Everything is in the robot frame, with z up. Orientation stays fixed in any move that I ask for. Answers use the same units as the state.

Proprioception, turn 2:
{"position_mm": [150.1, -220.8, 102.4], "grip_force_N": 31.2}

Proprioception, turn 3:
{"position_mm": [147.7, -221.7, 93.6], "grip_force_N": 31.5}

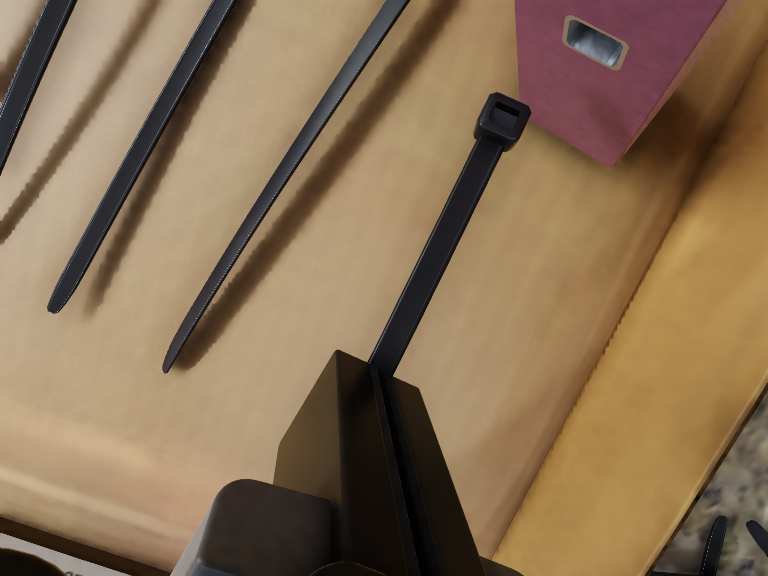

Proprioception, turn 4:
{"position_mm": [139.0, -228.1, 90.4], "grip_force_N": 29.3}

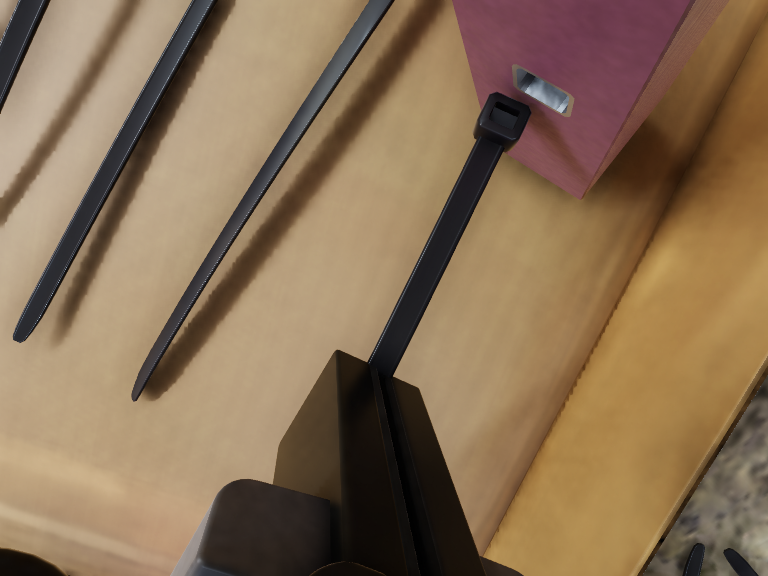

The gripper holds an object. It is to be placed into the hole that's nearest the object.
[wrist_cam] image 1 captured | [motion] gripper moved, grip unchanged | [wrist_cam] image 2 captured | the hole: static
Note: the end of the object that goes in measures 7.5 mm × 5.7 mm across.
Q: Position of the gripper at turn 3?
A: [147.7, -221.7, 93.6]

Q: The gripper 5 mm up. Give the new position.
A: [139.0, -228.1, 95.4]
